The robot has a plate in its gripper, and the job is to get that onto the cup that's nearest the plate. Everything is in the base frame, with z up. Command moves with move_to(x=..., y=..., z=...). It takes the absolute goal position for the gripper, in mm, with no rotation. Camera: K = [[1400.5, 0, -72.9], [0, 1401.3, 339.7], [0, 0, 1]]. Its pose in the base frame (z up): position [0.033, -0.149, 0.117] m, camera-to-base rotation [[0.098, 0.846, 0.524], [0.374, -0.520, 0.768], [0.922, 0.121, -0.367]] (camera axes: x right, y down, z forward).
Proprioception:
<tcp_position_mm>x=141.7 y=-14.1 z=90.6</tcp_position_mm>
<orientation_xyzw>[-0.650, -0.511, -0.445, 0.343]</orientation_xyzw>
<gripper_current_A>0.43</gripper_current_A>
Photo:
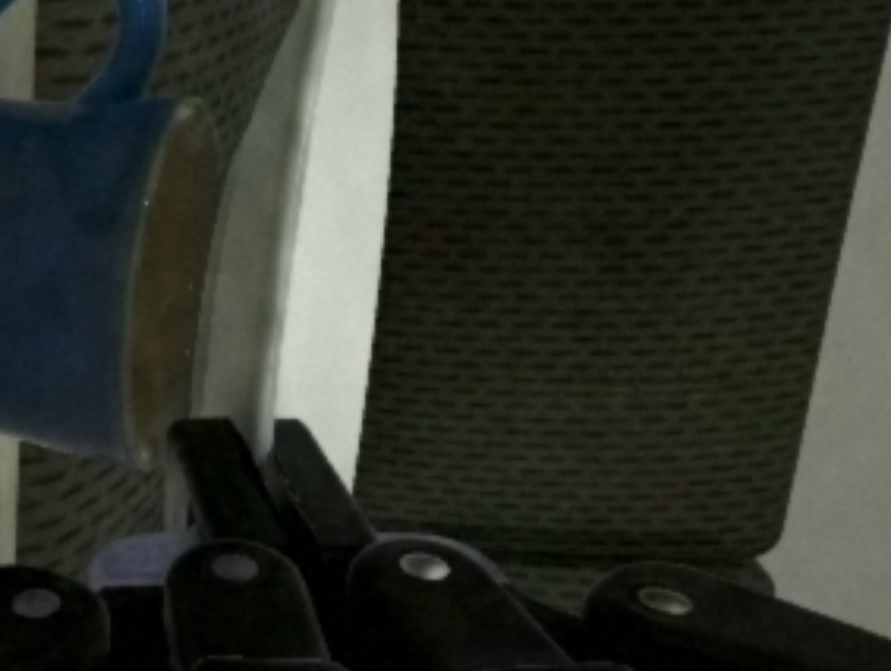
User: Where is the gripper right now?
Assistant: x=141.7 y=-14.1 z=90.6
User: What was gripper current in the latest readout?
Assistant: 0.43 A
